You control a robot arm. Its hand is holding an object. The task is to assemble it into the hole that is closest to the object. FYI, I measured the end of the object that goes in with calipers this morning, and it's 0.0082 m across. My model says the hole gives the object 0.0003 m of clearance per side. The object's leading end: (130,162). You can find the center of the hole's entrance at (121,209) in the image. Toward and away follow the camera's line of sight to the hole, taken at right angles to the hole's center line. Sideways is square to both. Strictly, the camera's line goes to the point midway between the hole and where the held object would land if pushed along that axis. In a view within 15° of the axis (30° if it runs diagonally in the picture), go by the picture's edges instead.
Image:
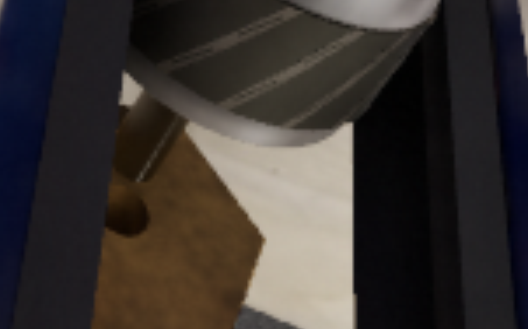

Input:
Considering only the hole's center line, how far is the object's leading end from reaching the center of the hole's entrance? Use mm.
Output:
2.9 mm
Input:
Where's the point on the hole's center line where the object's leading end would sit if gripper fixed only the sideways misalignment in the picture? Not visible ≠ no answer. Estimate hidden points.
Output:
(129,196)
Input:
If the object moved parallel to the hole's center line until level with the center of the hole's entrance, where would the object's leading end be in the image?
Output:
(122,174)
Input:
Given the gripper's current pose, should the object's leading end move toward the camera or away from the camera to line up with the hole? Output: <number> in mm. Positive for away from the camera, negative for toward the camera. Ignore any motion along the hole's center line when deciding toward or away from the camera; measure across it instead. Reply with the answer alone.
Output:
-5.9
